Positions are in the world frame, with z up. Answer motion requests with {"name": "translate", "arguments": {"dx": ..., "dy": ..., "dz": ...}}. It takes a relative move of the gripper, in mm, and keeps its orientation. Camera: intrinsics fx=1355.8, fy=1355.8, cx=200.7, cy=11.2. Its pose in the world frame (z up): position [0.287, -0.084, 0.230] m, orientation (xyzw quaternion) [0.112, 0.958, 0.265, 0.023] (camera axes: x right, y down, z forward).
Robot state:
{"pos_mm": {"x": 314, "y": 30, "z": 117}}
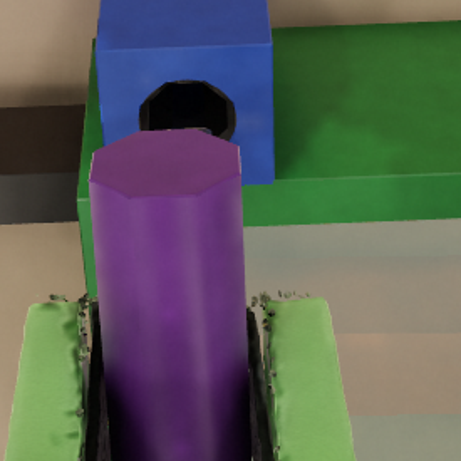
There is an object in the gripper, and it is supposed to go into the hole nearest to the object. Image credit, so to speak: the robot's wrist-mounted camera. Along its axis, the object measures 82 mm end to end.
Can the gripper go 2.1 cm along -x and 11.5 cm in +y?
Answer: {"name": "translate", "arguments": {"dx": -21, "dy": 115, "dz": 0}}
